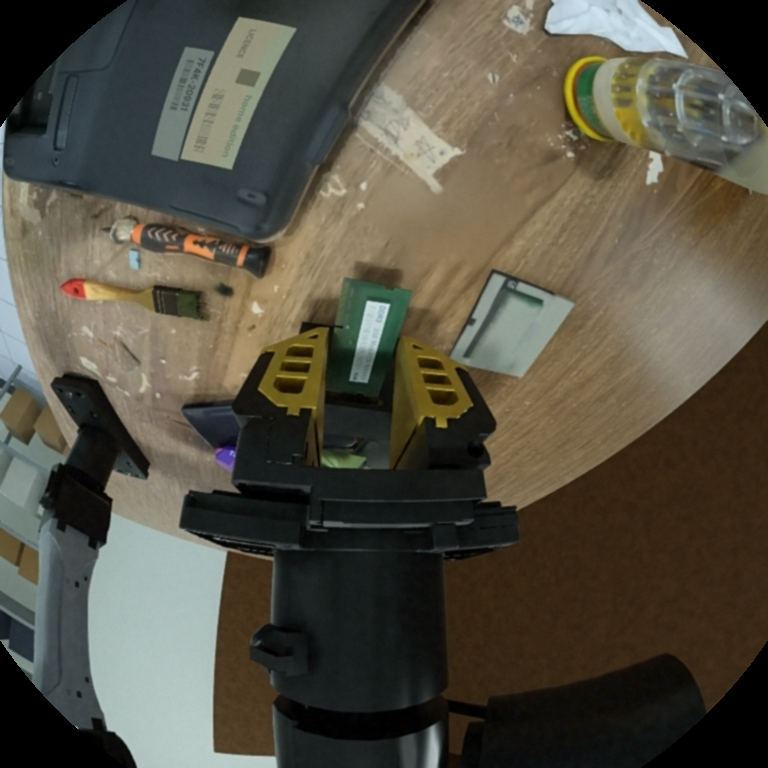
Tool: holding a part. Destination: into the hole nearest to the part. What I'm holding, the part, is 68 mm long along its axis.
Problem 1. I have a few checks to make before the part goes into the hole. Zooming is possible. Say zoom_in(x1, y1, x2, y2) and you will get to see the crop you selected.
zoom_in(250, 210, 450, 410)
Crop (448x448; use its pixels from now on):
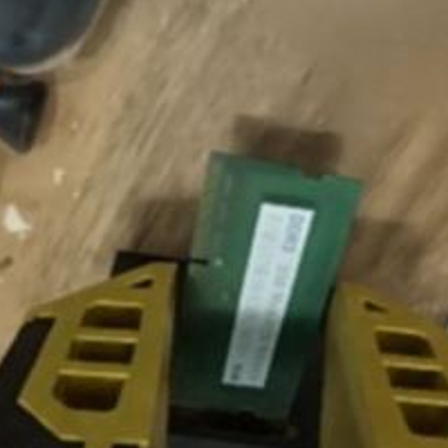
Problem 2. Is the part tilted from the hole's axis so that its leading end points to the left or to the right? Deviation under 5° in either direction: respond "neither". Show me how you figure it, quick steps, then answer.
Leading end at (226, 411)
50 mm back along its center line: (268, 243)
If it were straight, that would be at (272, 249)
The difference has a component of 5.4 px to the left
At about 4.92 px/mm, that's 5.4 / 4.92 = 1.1 mm
Its tail end leans asin(1.1 / 50) = 1° that way, so its leading end points to the right
Answer: neither
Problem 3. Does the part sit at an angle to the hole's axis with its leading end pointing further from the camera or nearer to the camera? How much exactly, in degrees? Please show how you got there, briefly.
Leading end at (226, 411)
50 mm back along its center line: (268, 243)
If it were straight, that would be at (272, 249)
The difference has a component of 4.8 px further from the camera
At about 2.73 px/mm, that's 4.8 / 2.73 = 1.8 mm
Its tail end leans asin(1.8 / 50) = 2° that way, so its leading end points nearer to the camera
Answer: Nearer, 2°
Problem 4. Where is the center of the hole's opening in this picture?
(223, 421)
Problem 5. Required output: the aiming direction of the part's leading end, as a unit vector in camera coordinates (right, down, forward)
[-0.24, 0.70, 0.67]
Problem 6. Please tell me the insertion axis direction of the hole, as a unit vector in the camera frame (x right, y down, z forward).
[-0.25, 0.67, 0.69]
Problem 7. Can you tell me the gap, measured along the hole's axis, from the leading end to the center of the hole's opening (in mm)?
2.0 mm
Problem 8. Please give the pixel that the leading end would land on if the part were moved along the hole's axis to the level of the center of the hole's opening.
(225, 416)
